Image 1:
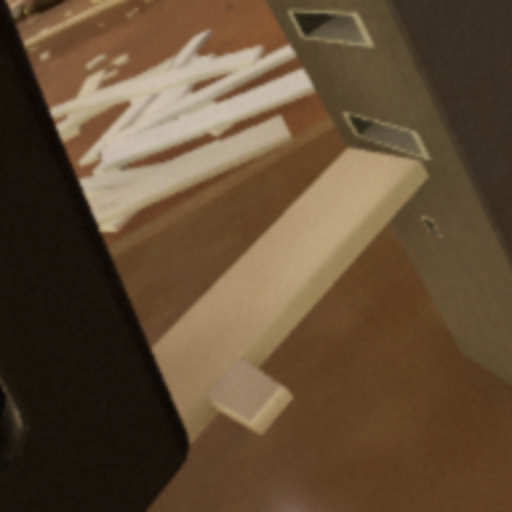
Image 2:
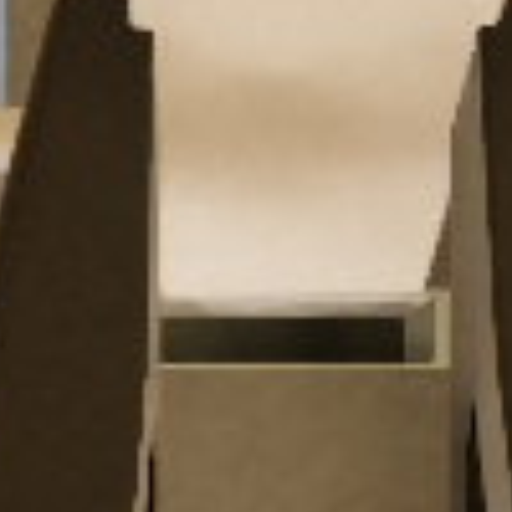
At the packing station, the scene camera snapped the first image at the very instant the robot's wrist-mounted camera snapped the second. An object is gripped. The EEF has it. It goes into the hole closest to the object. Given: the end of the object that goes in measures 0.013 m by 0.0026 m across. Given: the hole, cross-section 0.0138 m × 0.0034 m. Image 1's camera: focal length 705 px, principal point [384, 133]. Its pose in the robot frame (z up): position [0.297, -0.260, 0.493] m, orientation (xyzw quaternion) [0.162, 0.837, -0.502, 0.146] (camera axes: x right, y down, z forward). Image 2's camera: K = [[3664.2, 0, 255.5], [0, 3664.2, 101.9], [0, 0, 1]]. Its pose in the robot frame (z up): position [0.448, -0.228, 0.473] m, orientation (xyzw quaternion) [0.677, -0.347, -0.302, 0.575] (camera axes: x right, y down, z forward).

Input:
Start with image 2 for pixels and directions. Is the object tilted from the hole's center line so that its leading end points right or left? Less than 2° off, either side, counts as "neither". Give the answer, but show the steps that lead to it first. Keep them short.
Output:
Leading end at [291, 268]
30 mm back along its center line: [296, 126]
If it were straight, that would be at [373, 187]
The difference has a component of 76.1 px left
At about 24.46 px/mm, that's 76.1 / 24.46 = 3.1 mm
Its tail end leans asin(3.1 / 30) = 6° that way, so its leading end points right
Answer: Right

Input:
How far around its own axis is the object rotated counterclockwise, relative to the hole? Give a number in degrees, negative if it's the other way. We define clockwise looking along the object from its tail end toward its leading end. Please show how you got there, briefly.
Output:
Across its leading end, its midline runs from [158, 270] to [424, 267]
Matched to the hole, that would run from [158, 270] to [424, 267]
So it's rolled about 0°
Answer: 0

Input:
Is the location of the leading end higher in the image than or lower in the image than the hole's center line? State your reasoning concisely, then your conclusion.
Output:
Leading end at [291, 268], hole at [295, 328]
Gap along the axis ≈ 1.2 mm
Pushed straight in, it lands at [288, 271]
Its miss has a component of 57.3 px toward the top of the picture
Scale that way ≈ 20.39 px/mm
Offset = 57.3 / 20.39 = 2.8 mm
Answer: Higher

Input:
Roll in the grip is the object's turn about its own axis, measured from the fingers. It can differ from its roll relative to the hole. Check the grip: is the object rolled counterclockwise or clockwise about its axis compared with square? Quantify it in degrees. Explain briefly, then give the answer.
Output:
Across its leading end, its midline runs from [158, 270] to [424, 267]
Square in the fingers, that would run from [158, 269] to [424, 268]
So it's rolled about 1° counterclockwise
Answer: Counterclockwise, 1°

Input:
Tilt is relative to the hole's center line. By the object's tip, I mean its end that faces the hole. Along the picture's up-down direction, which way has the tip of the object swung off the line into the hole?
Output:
Downward

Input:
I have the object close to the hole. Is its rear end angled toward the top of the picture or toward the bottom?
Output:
Top

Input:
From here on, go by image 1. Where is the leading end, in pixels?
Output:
[387, 159]

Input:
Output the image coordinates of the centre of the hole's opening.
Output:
[383, 134]

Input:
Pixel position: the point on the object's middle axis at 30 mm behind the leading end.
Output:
[197, 364]

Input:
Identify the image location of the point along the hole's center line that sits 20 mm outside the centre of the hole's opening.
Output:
[245, 244]

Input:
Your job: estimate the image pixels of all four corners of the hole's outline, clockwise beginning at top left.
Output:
[346, 113], [411, 132], [424, 156], [358, 135]

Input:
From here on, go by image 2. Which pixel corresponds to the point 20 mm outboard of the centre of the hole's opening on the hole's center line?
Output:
[347, 285]

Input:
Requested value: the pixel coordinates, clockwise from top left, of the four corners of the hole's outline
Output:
[154, 294], [434, 294], [435, 363], [154, 363]

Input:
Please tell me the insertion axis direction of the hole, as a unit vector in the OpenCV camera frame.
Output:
[-0.10, 0.15, 0.98]

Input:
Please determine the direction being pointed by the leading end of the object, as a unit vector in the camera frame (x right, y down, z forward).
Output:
[0.00, 0.24, 0.97]

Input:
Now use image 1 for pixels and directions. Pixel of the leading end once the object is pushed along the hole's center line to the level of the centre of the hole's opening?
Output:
[394, 153]

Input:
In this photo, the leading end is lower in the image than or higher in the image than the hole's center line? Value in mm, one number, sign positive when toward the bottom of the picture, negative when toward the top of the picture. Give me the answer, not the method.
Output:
2.6
